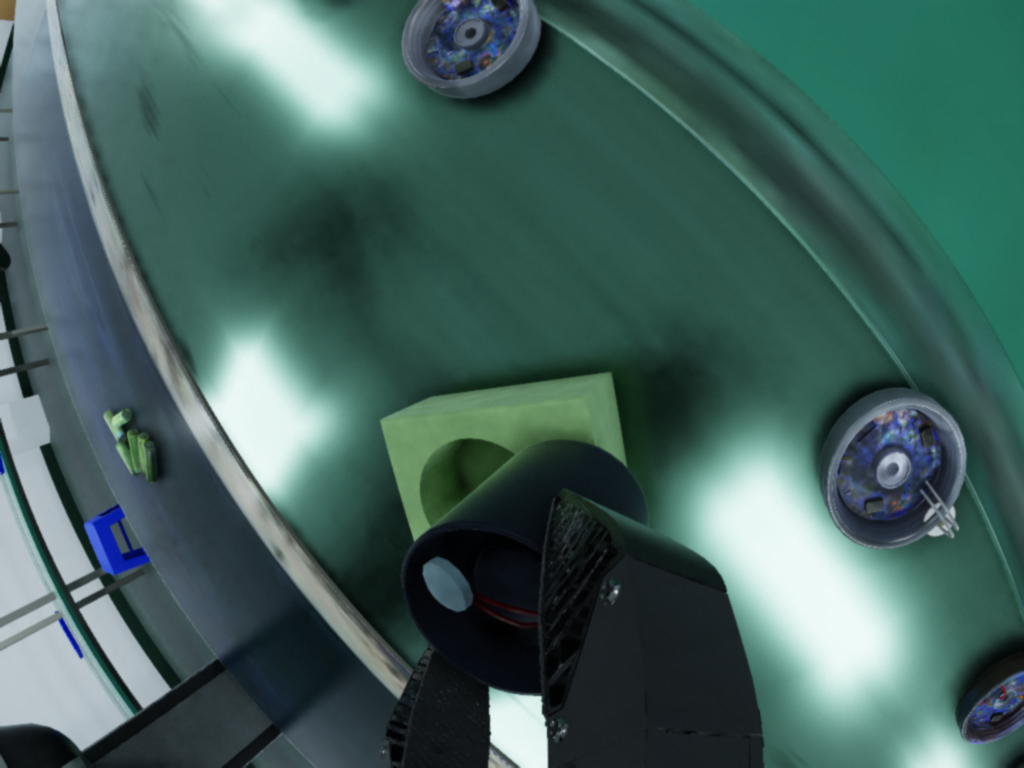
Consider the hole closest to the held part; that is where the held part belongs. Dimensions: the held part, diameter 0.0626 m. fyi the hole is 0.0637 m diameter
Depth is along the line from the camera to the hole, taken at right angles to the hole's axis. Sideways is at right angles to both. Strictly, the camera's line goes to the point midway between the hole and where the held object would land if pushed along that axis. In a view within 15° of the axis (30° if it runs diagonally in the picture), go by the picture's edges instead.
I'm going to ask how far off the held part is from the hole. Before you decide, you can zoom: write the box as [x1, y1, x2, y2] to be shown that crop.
[350, 248, 870, 768]
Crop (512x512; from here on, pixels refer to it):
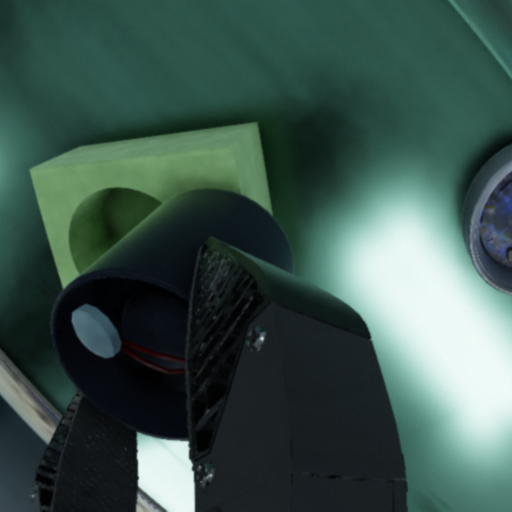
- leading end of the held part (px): (217, 259)
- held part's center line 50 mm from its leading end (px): (168, 330)
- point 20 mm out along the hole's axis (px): (107, 276)
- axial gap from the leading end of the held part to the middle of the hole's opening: 2.8 mm
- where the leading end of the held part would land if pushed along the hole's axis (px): (219, 256)
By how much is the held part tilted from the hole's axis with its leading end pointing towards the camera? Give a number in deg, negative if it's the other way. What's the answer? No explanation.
0
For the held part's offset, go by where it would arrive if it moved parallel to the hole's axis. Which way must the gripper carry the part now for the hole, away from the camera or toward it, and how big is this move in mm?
Away from the camera, 29.8 mm.
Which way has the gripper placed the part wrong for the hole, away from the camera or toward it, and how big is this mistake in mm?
Toward the camera, 29.8 mm.
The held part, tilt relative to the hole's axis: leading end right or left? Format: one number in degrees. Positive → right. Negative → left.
0
